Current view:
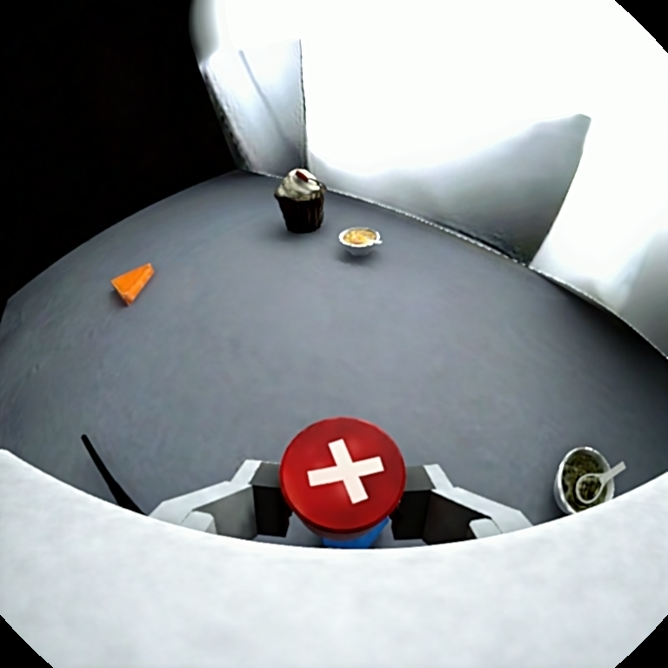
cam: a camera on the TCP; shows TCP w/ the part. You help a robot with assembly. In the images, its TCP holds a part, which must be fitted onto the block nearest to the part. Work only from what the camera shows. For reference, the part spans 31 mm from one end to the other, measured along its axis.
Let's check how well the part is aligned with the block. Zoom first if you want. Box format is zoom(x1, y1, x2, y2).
zoom(280, 420, 420, 560)
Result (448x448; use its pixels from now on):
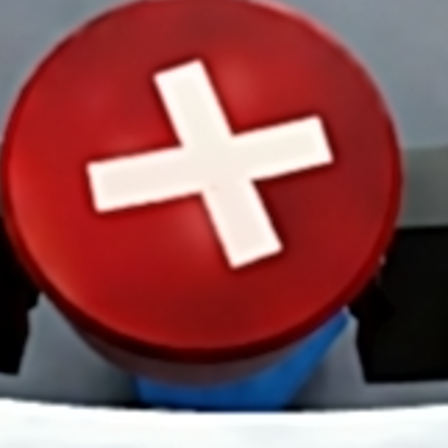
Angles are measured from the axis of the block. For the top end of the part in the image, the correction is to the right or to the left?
left
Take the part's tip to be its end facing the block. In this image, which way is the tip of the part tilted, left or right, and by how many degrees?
Left, 4 degrees
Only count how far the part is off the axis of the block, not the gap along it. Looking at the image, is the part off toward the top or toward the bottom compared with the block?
It's off toward the top of the image.
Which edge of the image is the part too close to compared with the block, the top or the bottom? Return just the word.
top
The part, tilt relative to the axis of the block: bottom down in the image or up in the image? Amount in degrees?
0°
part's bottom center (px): (194, 246)
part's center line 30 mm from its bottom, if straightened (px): (174, 165)
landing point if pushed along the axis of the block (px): (205, 289)
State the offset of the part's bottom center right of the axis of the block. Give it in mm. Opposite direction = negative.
-2.2
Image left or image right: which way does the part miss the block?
Image left
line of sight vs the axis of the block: 8°
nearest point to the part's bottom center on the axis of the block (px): (217, 269)
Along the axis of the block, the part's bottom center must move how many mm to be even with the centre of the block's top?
Hard to tell when looking along the axis: about 22 to 36 mm. A look from the side would settle it.
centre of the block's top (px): (223, 307)
